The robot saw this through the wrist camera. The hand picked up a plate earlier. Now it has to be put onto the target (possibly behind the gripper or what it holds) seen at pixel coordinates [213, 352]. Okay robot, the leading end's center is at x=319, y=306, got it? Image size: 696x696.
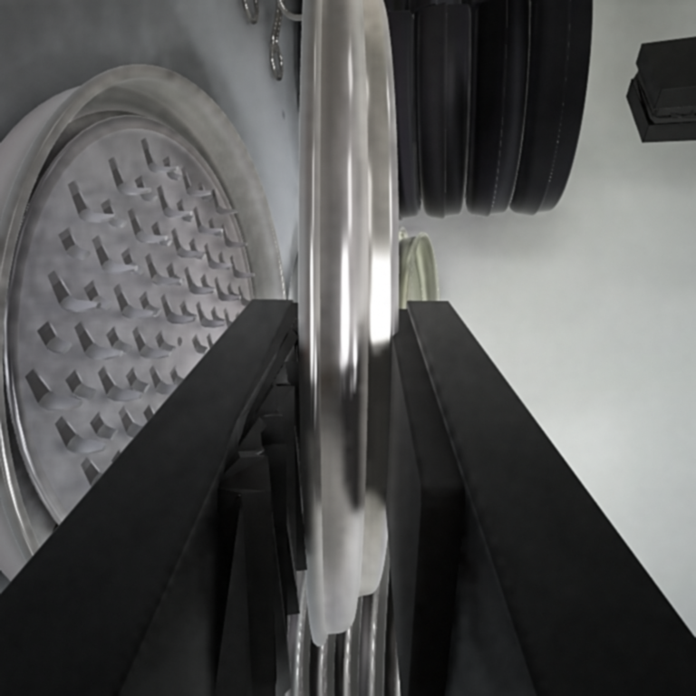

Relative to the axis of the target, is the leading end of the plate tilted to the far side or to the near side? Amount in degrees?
Near side, 12°

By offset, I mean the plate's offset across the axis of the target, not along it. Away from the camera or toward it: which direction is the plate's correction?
Away from the camera.

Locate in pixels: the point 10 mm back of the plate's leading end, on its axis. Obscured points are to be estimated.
x=358, y=306

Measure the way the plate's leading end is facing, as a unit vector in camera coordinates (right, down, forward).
[-1.00, 0.00, -0.02]

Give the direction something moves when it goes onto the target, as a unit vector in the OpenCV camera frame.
[-0.98, -0.01, 0.18]

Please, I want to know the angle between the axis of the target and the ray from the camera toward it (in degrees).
65°

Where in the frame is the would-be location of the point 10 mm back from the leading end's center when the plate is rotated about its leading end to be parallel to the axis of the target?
x=357, y=305

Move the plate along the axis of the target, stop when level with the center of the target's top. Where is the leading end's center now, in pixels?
x=200, y=306
